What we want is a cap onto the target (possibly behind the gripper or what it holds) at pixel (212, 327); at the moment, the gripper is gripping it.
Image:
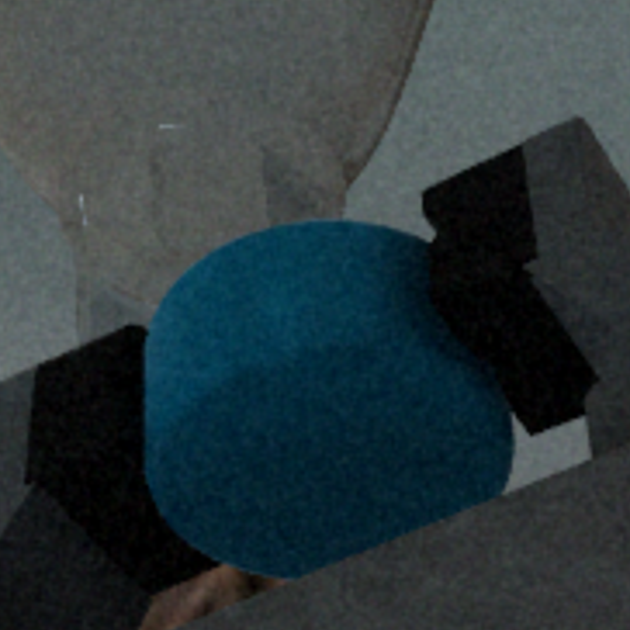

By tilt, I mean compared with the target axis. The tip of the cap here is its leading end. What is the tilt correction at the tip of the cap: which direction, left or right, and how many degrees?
Left, 1.8°
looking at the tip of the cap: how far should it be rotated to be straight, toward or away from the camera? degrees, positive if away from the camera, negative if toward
-4.4°
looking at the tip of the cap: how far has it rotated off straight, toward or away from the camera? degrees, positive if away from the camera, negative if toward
+4.4°
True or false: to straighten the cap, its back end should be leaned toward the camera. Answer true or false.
false
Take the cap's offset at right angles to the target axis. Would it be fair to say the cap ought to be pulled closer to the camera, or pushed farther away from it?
pushed
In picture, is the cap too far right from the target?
Yes
